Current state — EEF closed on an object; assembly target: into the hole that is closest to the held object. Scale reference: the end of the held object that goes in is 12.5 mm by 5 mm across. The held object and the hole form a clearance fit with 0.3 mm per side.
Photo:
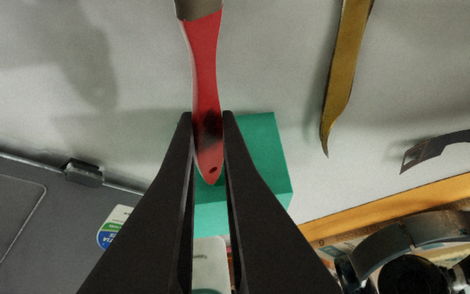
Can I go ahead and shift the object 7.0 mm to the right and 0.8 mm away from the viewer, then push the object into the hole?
Not yet. Roll the object 24 deg clockwise, as seen from its back end. Then make that move, and guide it straight in.

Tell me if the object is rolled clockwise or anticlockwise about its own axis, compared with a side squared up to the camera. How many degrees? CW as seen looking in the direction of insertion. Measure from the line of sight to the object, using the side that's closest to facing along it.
26 deg anticlockwise

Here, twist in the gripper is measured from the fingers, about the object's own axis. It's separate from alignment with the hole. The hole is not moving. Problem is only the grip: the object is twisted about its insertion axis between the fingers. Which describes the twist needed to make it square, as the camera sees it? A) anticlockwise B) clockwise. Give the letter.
B

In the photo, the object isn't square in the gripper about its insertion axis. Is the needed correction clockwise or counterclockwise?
Clockwise

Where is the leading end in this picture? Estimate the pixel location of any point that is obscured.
(211, 180)

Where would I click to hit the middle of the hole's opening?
(226, 179)

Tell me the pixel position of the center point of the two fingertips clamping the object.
(208, 120)

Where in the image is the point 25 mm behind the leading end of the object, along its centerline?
(209, 153)

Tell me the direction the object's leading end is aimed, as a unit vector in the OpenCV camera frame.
[-0.02, 0.51, 0.86]

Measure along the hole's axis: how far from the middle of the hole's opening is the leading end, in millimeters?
2.1 mm

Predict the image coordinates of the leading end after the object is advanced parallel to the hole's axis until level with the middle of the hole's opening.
(211, 182)
